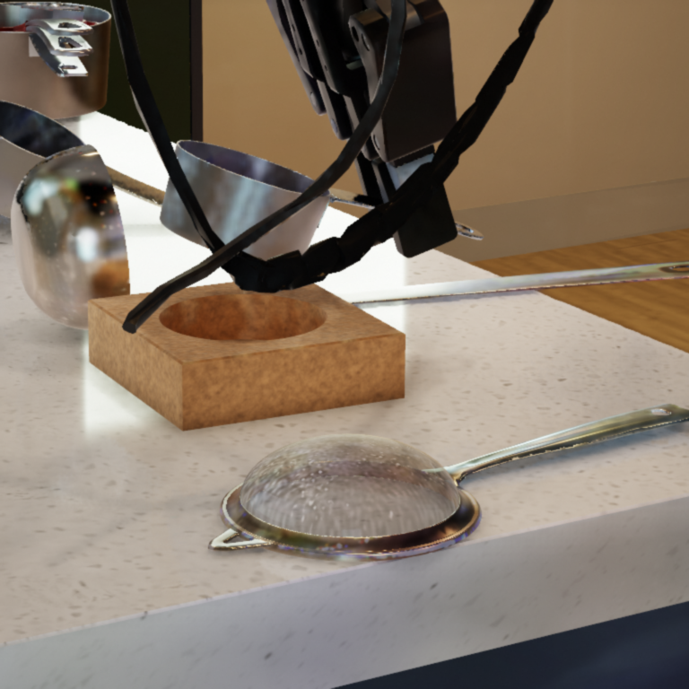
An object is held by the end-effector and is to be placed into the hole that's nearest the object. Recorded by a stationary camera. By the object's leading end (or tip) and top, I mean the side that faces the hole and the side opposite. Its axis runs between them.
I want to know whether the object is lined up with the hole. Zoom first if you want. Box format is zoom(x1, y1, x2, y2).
zoom(70, 30, 450, 410)
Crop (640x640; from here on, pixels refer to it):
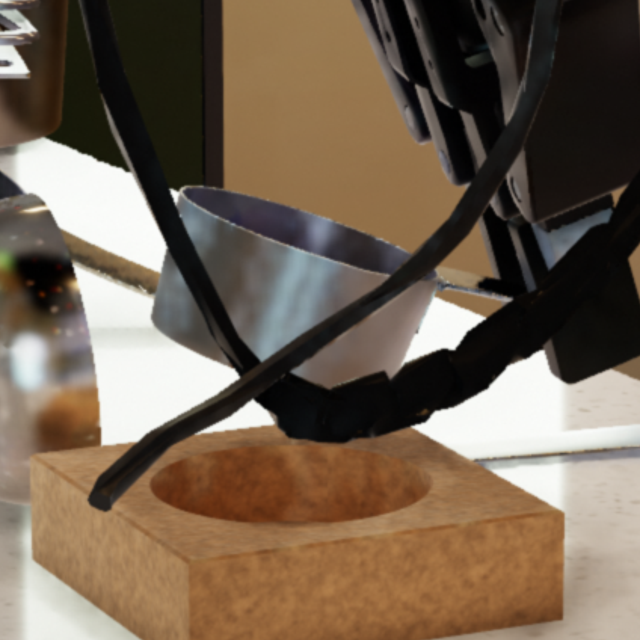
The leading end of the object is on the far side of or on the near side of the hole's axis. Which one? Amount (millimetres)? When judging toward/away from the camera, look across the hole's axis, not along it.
far side, 16.5 mm
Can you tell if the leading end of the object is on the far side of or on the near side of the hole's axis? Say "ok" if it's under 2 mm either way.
far side
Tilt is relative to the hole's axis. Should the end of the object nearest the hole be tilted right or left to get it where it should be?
right
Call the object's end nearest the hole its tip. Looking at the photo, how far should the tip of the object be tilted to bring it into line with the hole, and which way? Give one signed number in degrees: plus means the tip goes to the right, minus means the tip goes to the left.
18°
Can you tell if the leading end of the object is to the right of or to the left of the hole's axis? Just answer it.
left
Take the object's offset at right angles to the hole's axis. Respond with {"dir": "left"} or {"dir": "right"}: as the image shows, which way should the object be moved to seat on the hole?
{"dir": "right"}
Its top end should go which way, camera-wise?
Toward the camera.
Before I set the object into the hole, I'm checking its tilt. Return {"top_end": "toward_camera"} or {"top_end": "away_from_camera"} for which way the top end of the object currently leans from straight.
{"top_end": "away_from_camera"}
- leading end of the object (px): (268, 359)
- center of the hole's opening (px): (291, 483)
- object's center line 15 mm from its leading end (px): (291, 290)
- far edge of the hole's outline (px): (291, 444)
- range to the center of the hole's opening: 90.6 cm
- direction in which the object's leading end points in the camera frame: [-0.32, 0.93, 0.19]
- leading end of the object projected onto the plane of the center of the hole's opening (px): (269, 460)
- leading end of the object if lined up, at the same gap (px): (291, 380)
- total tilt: 19°
